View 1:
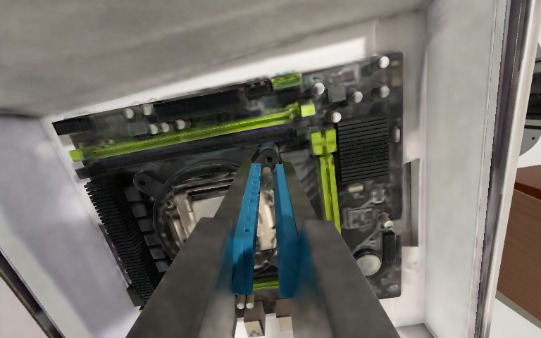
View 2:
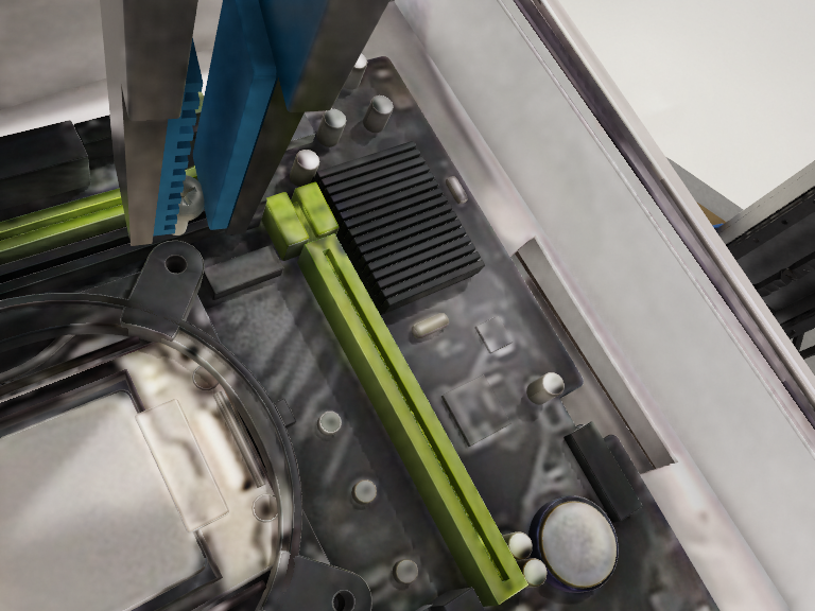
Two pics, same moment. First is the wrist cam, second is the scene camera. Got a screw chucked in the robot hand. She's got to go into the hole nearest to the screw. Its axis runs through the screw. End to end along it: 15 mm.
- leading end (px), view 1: (266, 170)
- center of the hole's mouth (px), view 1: (269, 159)
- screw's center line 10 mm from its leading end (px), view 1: (266, 178)
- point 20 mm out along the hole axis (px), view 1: (268, 170)
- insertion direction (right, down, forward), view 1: [0.00, -0.30, 0.95]
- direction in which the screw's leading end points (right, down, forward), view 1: [-0.01, -0.37, 0.93]
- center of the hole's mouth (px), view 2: (176, 264)
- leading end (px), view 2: (176, 227)
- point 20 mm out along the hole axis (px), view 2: (181, 221)
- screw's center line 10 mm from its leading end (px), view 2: (180, 205)
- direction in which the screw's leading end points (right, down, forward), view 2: [-0.34, 0.31, 0.89]
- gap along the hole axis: 18.8 mm
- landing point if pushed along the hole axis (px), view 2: (171, 267)
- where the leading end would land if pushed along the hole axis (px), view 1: (267, 160)

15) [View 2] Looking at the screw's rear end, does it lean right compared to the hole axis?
yes

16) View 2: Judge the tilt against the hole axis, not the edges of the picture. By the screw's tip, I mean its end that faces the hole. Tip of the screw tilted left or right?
Left

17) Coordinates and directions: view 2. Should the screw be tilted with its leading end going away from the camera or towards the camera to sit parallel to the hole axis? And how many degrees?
4 deg towards

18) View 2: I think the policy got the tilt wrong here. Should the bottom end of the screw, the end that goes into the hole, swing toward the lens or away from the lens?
toward

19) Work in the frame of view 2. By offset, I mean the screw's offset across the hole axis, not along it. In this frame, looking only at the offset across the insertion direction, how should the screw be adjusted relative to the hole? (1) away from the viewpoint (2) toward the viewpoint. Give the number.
1

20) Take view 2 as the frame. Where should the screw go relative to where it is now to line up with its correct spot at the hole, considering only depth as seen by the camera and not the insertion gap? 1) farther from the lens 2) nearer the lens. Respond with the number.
1
